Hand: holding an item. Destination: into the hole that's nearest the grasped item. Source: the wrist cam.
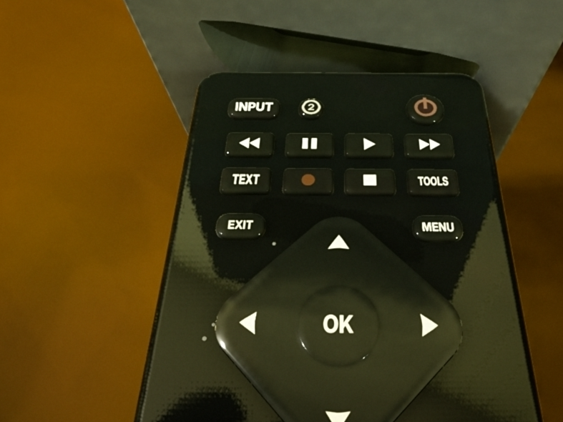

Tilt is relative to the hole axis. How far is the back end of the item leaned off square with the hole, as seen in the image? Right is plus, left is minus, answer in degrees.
10°
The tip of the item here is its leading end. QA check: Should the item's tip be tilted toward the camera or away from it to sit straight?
The tip should be tilted 8° toward the camera.
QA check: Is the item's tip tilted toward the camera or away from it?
The tip is tilted 8° away from the camera.
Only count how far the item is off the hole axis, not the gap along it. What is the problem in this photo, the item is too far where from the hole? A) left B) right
B
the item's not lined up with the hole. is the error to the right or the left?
to the right
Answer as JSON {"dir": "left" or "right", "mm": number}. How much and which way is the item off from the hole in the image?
{"dir": "right", "mm": 2.4}
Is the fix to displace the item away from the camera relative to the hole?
No
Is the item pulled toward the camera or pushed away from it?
pushed
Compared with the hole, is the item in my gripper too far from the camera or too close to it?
It's too far from the camera.
